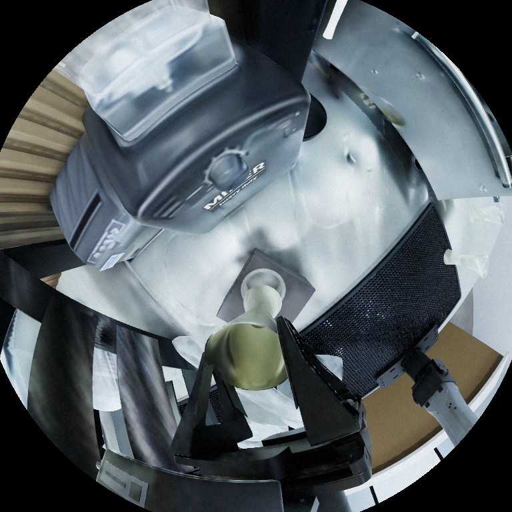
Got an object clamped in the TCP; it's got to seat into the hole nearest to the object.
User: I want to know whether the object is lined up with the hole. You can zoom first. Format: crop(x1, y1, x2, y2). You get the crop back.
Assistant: crop(190, 250, 320, 380)
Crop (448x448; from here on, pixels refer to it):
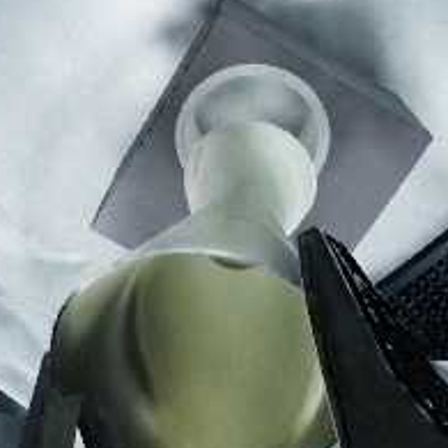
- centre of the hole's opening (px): (252, 139)
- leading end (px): (249, 183)
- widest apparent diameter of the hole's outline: 132 px
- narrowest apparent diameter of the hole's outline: 123 px
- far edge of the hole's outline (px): (255, 199)
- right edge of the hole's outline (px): (318, 135)
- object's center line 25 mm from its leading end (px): (241, 217)
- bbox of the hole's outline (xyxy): [186, 75, 318, 199]
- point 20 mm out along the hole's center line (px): (254, 159)
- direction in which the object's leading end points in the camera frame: [0.13, -0.17, 0.98]
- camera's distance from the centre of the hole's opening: 23.8 cm
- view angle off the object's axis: 24.6°
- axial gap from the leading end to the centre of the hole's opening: 23.2 mm
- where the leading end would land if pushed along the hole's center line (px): (248, 158)
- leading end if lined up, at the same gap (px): (254, 162)
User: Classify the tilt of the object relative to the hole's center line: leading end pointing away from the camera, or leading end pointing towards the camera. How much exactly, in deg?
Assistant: 0.3° towards
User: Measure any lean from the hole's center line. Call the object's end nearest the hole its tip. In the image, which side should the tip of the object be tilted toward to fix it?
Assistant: Left
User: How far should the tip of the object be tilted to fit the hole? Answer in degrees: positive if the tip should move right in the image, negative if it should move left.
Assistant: -6.3°
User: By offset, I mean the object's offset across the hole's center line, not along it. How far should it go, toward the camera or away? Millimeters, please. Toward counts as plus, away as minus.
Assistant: +7.3 mm
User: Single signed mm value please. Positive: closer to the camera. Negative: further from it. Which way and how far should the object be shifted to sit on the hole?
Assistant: 7.3
